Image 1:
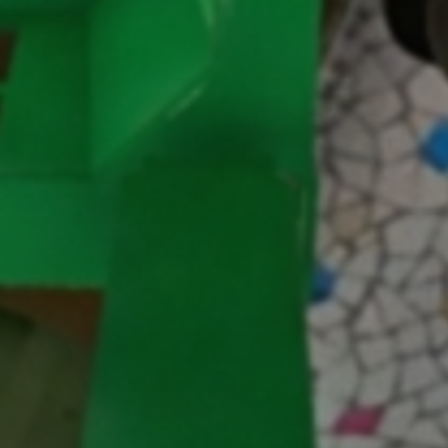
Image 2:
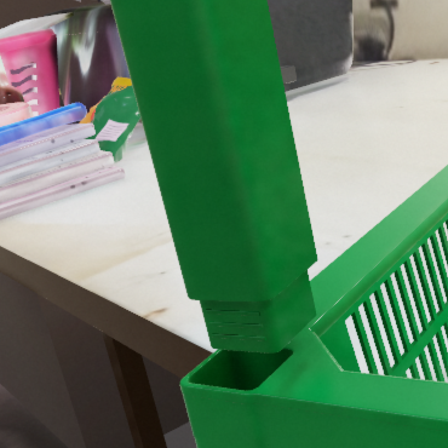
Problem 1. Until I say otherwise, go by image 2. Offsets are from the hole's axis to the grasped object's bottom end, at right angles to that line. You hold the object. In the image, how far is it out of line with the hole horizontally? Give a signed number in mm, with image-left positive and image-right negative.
-5.6 mm
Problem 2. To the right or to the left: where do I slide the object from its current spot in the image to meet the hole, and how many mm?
To the left, 5.6 mm
